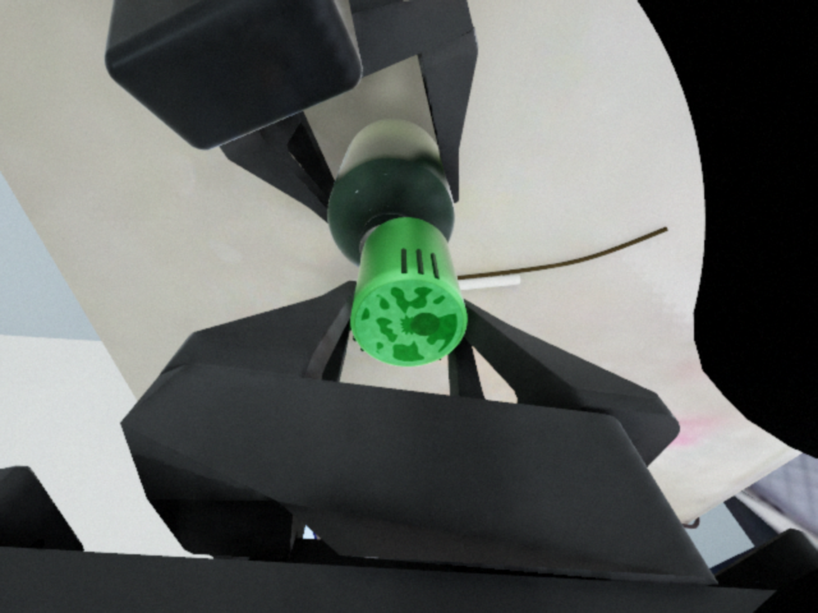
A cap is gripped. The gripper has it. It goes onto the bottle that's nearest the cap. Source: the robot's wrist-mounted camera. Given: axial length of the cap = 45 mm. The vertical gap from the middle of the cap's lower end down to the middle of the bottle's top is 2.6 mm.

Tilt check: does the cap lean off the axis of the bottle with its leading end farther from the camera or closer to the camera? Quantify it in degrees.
farther, 5 deg
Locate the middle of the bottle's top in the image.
(389, 252)
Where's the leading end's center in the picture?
(406, 259)
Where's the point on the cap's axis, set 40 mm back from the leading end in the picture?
(408, 316)
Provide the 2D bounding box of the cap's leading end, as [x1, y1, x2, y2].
[361, 217, 449, 296]
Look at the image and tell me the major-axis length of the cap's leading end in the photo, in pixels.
88 px
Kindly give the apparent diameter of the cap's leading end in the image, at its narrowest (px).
79 px
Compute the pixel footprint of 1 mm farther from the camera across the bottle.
2.1
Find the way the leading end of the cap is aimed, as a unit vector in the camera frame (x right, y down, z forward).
[-0.03, -0.57, 0.82]
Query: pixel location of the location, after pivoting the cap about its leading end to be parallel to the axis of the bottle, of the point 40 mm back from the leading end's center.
(407, 324)
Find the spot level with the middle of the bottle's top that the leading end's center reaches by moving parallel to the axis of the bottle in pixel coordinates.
(406, 256)
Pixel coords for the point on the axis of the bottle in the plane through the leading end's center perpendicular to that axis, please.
(389, 255)
